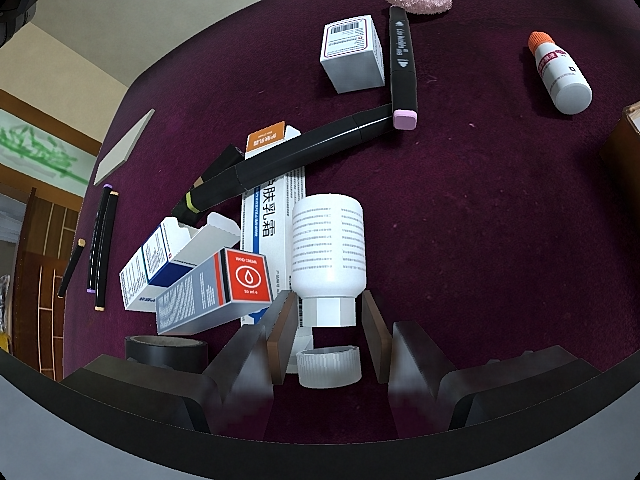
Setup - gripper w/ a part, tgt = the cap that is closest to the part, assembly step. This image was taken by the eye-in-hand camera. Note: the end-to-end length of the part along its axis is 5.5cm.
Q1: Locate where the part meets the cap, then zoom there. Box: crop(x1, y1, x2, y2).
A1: crop(220, 140, 470, 390)
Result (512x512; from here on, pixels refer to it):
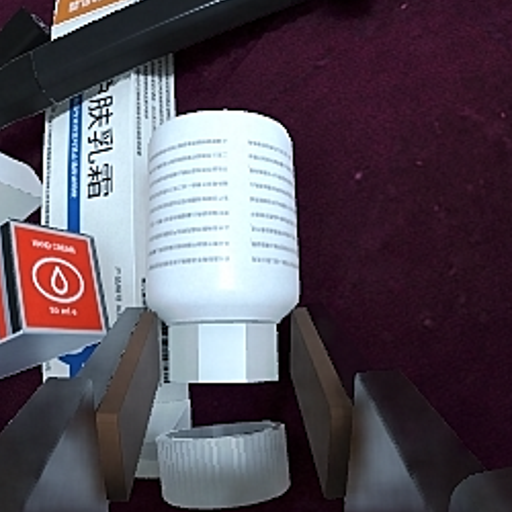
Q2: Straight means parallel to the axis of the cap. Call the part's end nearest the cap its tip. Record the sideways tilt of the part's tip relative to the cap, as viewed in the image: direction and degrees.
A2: Left, 5°
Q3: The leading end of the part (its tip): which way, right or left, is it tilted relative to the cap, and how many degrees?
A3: Left, 5°
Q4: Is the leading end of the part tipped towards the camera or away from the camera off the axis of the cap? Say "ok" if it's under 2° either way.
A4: ok
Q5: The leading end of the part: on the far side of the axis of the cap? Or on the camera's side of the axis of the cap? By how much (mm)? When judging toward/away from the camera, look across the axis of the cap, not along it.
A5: Can't tell exactly from this view: somewhere between 21.0 mm to the camera's side and 2.0 mm to the camera's side. I'd look again from closer, or from another side.
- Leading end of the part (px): [223, 381]
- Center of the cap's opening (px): [220, 430]
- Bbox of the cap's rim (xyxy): [164, 422, 275, 438]
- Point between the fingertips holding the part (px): [224, 343]
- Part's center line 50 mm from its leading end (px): [220, 158]
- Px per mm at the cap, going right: 4.4
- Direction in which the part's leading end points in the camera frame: [0.01, 0.96, -0.28]
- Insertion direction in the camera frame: [0.10, 0.95, -0.29]
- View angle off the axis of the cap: 84°
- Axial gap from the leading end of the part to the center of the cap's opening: 11.6 mm
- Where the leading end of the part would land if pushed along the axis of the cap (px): [229, 434]
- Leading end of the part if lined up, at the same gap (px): [215, 381]
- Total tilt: 5°
